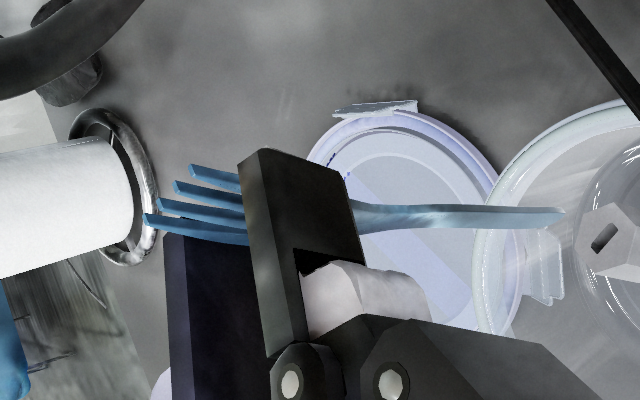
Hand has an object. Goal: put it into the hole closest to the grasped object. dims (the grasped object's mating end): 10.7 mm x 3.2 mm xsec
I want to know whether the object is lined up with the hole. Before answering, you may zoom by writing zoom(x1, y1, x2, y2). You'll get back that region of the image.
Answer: zoom(390, 110, 640, 360)
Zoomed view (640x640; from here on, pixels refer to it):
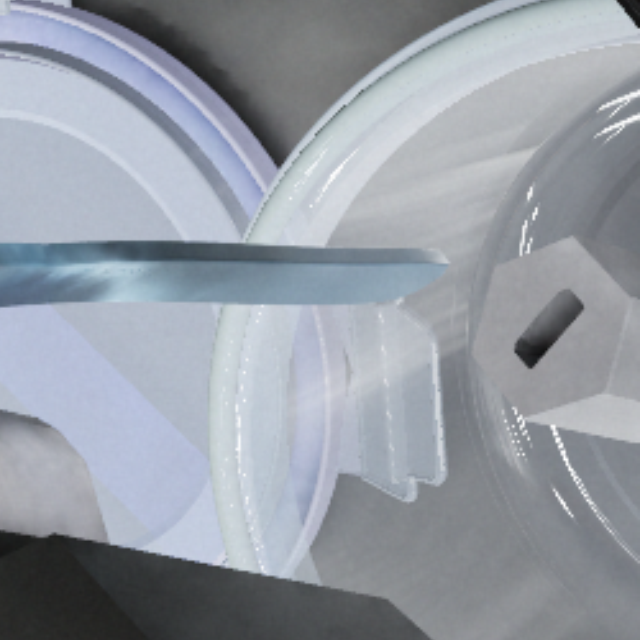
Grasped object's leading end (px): x=427, y=275
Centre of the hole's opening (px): x=547, y=327
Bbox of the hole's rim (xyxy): [515, 289, 582, 366]
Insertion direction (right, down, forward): [0.85, 0.18, 0.50]
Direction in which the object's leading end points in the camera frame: [0.66, 0.03, 0.75]
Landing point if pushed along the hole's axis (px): x=560, y=308
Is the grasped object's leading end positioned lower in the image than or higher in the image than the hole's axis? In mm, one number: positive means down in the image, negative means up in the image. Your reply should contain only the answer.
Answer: -3.1
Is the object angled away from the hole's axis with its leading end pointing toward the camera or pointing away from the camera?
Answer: Away
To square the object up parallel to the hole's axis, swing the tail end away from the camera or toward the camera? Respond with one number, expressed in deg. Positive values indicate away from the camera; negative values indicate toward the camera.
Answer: 19.8
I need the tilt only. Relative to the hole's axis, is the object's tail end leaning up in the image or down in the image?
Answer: Down
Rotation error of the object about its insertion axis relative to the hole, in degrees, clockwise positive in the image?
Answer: +15.7
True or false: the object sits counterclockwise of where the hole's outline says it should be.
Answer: False.
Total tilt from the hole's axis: 20.4 degrees
